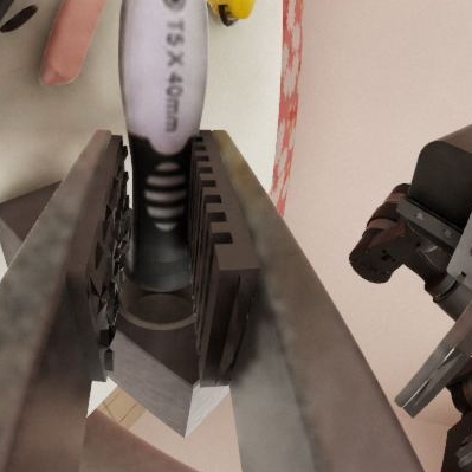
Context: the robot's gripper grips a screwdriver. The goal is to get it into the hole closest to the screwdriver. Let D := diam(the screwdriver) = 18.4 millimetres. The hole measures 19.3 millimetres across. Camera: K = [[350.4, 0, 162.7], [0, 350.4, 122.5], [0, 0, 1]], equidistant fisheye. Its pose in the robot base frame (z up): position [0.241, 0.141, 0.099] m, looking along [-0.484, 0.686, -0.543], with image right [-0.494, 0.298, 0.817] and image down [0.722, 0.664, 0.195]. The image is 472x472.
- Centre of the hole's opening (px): (161, 292)
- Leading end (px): (161, 268)
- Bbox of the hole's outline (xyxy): [119, 265, 203, 323]
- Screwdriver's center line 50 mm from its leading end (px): (164, 39)
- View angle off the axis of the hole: 43°
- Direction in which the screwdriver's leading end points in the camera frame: [-0.01, 0.95, 0.30]
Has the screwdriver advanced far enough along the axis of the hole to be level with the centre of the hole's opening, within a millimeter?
No
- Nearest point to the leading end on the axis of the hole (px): (161, 276)
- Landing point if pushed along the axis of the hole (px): (161, 284)
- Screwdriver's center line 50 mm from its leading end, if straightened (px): (164, 40)
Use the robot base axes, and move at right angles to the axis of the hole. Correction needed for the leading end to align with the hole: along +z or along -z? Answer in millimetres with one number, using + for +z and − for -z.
+1.5
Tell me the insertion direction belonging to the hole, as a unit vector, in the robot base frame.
[0.53, 0.85, 0.00]
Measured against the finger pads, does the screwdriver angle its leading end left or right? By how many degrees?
0°
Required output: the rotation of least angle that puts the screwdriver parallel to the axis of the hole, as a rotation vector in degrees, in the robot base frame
[-1, 0, 1]
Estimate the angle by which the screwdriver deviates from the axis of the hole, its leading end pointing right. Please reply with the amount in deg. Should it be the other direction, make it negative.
0
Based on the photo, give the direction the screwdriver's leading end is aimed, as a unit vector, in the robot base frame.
[0.55, 0.84, 0.01]
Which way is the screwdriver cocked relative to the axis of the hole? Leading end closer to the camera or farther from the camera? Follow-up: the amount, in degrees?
Closer, 1°
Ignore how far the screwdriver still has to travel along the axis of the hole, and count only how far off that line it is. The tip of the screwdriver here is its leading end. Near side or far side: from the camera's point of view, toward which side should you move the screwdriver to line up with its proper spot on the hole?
Near side
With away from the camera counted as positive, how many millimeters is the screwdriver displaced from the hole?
2.4 mm
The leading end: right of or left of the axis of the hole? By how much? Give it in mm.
Left, 0.1 mm
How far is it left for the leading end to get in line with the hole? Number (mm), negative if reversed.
-0.1
